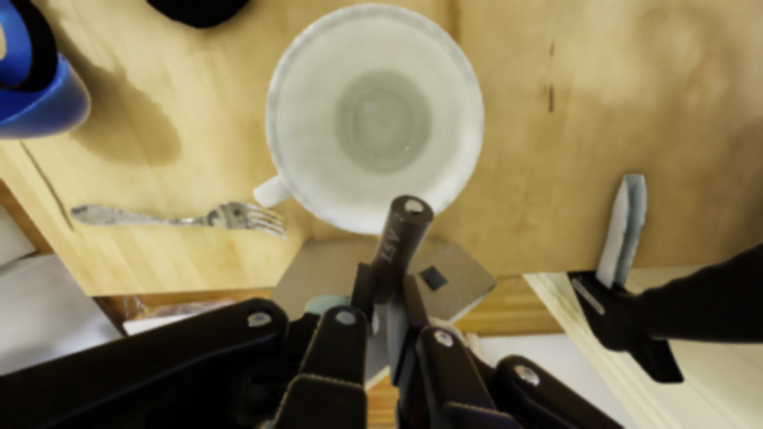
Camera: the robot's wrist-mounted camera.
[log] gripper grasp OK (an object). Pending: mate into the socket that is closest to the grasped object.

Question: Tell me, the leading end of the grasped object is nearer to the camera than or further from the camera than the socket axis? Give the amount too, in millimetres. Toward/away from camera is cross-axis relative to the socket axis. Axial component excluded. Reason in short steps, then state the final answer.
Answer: Leading end at (379, 291), socket at (359, 320)
Gap along the axis ≈ 18.4 mm
Pushed straight in, it lands at (371, 310)
Its miss has a component of 13.6 px further from the camera
Scale that way ≈ 2.0 px/mm
Offset = 13.6 / 2.0 = 6.8 mm
=> further, 6.8 mm
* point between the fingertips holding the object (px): (381, 287)
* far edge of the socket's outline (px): (365, 303)
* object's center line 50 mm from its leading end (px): (413, 207)
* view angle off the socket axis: 25 deg
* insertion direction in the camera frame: [-0.20, 0.73, 0.66]
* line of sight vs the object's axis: 33 deg
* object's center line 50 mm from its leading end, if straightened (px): (410, 206)
